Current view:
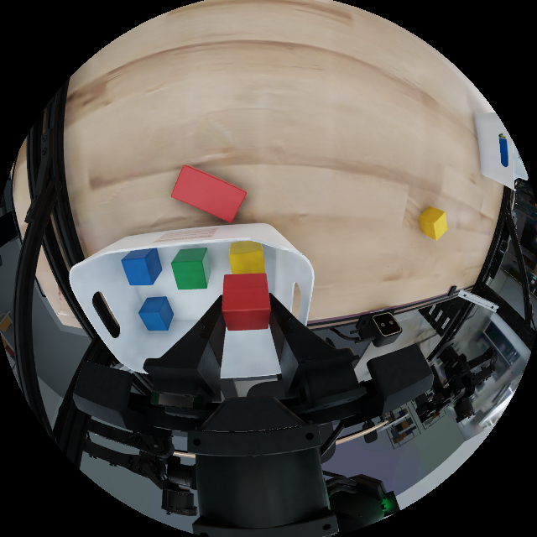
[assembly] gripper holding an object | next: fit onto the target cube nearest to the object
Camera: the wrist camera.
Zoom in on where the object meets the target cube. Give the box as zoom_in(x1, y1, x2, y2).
zoom_in(180, 220, 290, 330)
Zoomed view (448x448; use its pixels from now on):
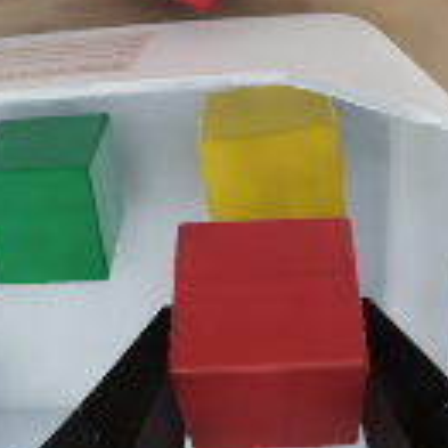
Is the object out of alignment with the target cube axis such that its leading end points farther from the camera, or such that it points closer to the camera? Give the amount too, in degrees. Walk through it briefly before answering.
If it were straight, the object would be seen about 35° from end-on
It's seen about 53° from end-on
Its rear end leans 53 - 35 = 18° farther from the camera, so its leading end points closer to the camera
Answer: closer, 18°
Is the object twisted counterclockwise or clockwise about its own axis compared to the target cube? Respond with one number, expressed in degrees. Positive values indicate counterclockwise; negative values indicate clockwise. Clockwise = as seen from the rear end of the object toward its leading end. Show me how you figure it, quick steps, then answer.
Across its leading end, its midline runs from [186, 273] to [347, 266]
Matched to the target cube, that would run from [187, 277] to [347, 262]
So it's rolled about 5° clockwise
Answer: -5
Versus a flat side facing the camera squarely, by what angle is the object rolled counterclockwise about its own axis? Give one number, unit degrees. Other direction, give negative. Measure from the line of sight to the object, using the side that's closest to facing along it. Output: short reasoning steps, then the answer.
Across its leading end, its midline runs from [186, 273] to [347, 266]
Square to the camera, that would run from [186, 272] to [347, 267]
So it's rolled about 1° counterclockwise
Answer: +1
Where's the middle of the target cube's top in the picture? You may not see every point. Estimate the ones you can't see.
[275, 197]
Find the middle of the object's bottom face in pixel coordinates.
[266, 270]
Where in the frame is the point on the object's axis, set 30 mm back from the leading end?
[272, 414]
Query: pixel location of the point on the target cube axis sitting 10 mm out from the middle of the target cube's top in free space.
[276, 221]
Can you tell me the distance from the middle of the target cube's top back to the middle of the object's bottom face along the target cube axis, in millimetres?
27.4 mm
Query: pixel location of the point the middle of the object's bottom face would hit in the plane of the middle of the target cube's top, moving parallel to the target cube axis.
[264, 197]
